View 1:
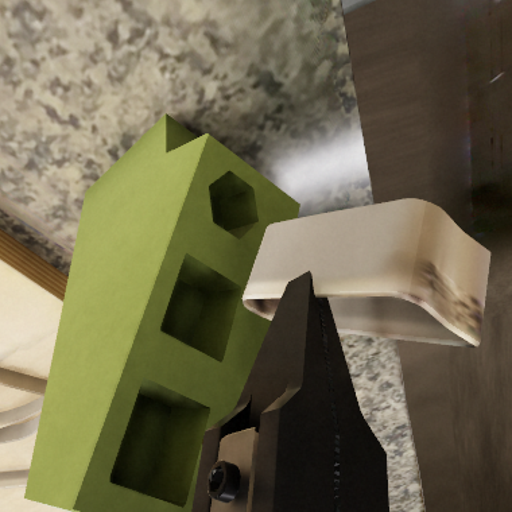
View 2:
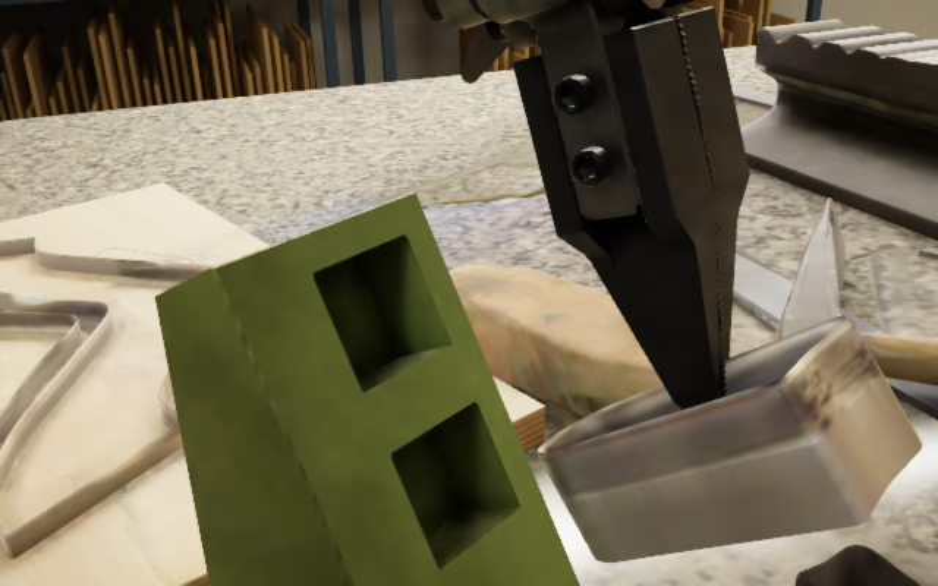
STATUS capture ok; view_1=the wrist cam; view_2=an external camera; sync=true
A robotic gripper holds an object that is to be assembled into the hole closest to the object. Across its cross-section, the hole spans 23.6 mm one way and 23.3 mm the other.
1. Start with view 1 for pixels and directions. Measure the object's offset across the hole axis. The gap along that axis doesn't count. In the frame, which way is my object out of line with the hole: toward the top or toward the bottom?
top

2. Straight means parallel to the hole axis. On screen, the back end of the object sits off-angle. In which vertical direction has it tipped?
Down

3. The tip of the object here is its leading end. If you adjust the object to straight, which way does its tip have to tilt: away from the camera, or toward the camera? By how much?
Toward the camera, 6 degrees
